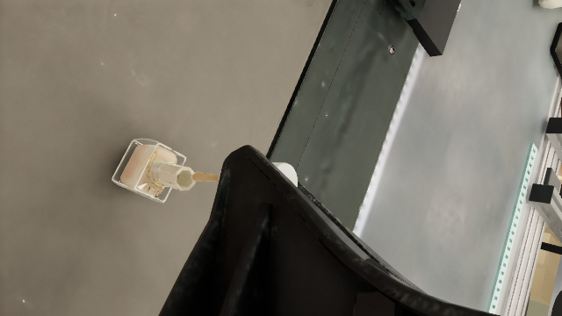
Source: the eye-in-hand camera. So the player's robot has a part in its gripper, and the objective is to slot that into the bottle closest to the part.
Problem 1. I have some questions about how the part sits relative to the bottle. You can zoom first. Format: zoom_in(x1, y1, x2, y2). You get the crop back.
zoom_in(140, 120, 240, 220)
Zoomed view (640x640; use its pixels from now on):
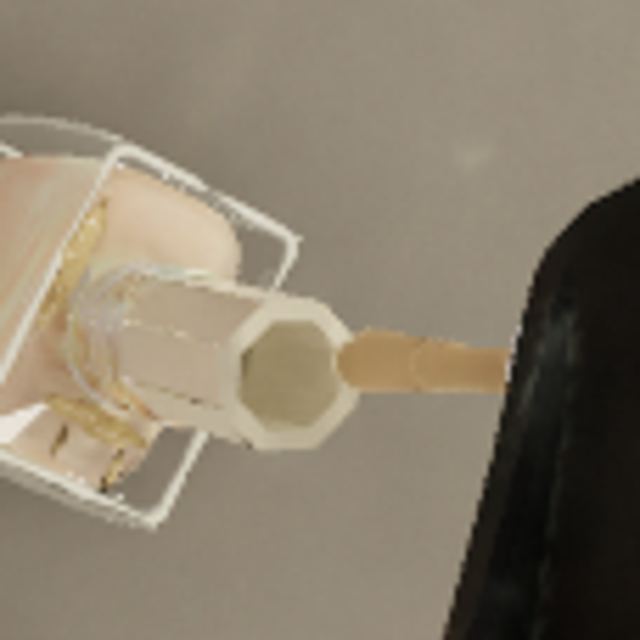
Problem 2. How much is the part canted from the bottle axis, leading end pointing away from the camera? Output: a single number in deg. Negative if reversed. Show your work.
If it were straight, the part would be seen about 28° from end-on
It's seen about 36° from end-on
Its back end leans 36 - 28 = 8° farther from the camera, so its leading end points closer to the camera
Final answer: -8
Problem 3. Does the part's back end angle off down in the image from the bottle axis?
No
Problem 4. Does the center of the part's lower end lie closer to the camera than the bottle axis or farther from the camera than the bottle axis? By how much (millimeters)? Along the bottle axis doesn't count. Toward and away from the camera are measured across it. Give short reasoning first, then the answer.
Leading end at (342, 358), bottle at (290, 375)
Gap along the axis ≈ 2.1 mm
Pushed straight in, it lands at (329, 354)
Its miss has a component of 31.8 px farther from the camera
Scale that way ≈ 12.84 px/mm
Offset = 31.8 / 12.84 = 2.5 mm
Final answer: Farther, 2.5 mm
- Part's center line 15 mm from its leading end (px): (477, 369)
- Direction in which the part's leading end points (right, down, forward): [-0.75, -0.02, 0.66]
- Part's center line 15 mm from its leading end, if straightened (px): (448, 384)
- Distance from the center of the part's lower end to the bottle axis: 3.3 mm
